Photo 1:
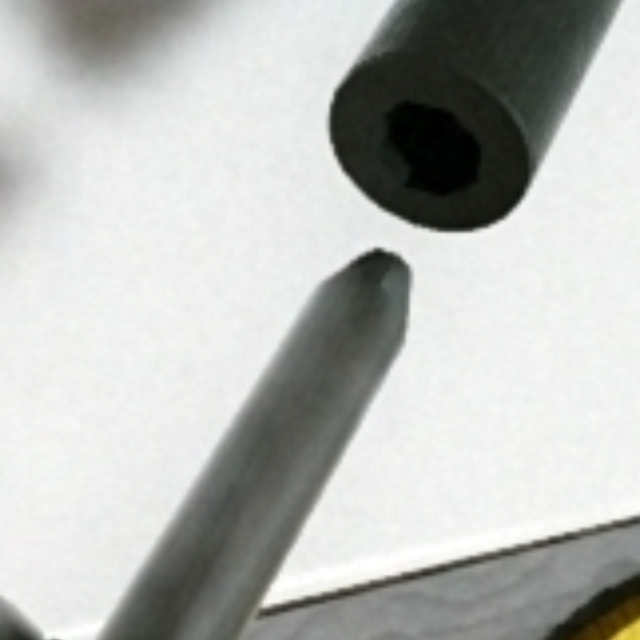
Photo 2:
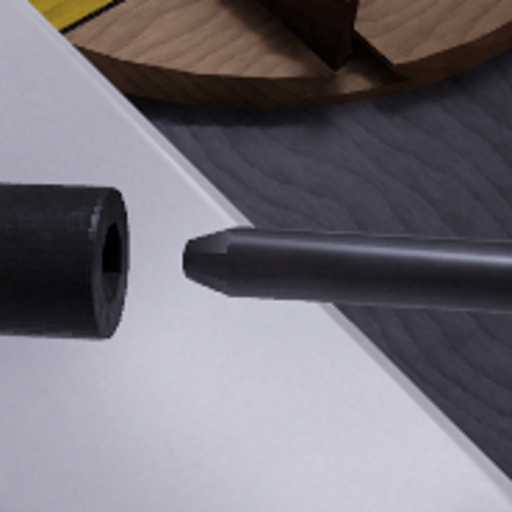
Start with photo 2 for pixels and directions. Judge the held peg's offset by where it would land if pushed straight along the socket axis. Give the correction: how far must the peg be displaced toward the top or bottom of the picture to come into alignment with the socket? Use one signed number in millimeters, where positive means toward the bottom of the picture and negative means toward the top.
+0.8 mm
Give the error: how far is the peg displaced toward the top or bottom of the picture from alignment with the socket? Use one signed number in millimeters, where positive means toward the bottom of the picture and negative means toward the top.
-0.8 mm
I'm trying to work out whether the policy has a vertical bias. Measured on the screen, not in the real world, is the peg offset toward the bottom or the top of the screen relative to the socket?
Top
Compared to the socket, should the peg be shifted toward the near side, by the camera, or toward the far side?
Toward the near side, 5.7 mm.
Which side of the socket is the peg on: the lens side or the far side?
the far side
